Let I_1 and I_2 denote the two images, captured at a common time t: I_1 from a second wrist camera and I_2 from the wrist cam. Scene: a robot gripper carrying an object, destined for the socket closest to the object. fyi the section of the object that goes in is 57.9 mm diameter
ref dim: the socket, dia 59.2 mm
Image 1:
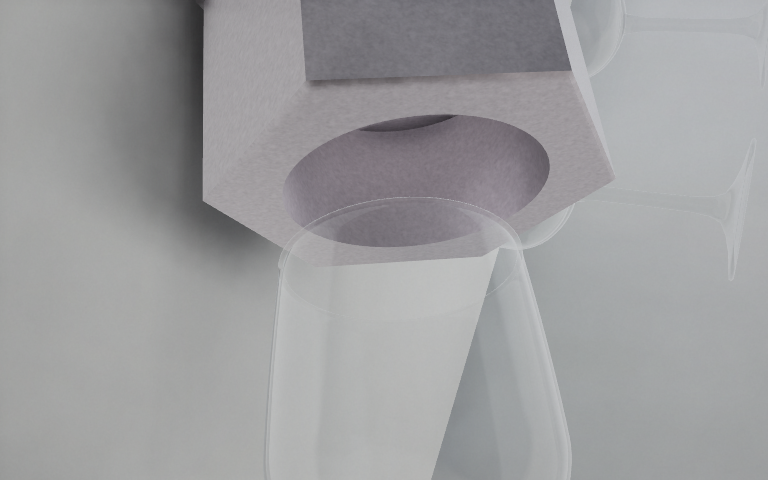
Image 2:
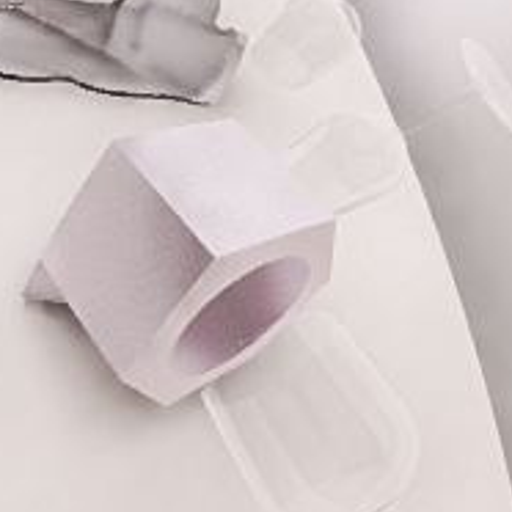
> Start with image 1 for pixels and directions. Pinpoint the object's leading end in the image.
(400, 266)

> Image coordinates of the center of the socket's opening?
(416, 191)

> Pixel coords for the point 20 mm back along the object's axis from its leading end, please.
(406, 348)

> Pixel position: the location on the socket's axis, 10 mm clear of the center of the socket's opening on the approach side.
(421, 231)

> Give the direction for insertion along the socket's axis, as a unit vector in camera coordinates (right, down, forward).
[-0.10, -0.90, 0.42]

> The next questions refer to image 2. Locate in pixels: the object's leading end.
(270, 358)

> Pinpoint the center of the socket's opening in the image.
(241, 320)

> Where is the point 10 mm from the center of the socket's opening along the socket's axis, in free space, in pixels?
(259, 341)

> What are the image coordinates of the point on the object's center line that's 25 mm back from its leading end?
(308, 417)

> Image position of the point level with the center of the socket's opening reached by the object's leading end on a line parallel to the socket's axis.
(244, 328)

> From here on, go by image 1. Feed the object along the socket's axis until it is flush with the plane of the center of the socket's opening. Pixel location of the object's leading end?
(393, 208)

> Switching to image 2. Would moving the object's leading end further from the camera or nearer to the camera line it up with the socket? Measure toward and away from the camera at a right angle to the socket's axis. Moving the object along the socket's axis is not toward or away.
nearer

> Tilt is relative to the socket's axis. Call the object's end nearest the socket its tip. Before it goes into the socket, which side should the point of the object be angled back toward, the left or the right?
It should be angled back toward the left.

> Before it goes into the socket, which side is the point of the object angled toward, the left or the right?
It's angled toward the right.

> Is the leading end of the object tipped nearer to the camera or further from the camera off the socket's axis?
further

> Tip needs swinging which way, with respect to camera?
Toward the camera.
